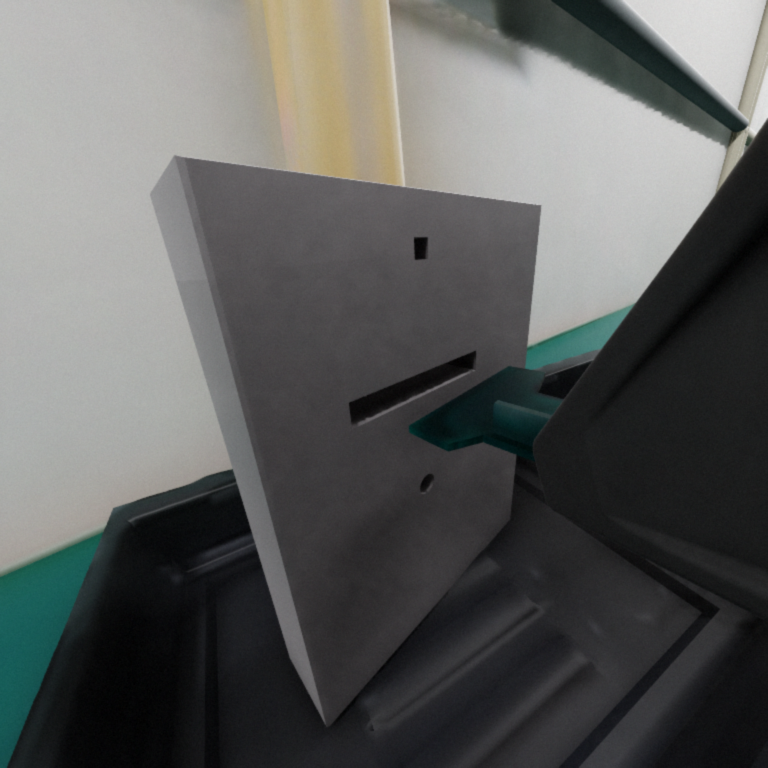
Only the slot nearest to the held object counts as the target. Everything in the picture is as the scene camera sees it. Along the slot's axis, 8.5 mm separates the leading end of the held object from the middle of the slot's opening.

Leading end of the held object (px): (464, 393)
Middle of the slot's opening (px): (424, 383)
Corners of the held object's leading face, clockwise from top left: (408, 425), (505, 365), (504, 370), (409, 432)
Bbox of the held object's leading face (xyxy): [408, 365, 505, 432]
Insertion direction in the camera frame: [-0.67, -0.22, 0.71]
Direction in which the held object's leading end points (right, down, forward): [-0.68, -0.24, 0.69]
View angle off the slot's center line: 52°
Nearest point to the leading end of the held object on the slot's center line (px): (448, 390)
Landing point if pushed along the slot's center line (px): (440, 387)
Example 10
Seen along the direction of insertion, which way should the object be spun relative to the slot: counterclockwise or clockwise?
It should be spun clockwise.
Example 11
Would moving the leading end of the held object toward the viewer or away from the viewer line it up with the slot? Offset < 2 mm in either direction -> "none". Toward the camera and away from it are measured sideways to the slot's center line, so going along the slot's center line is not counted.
Toward
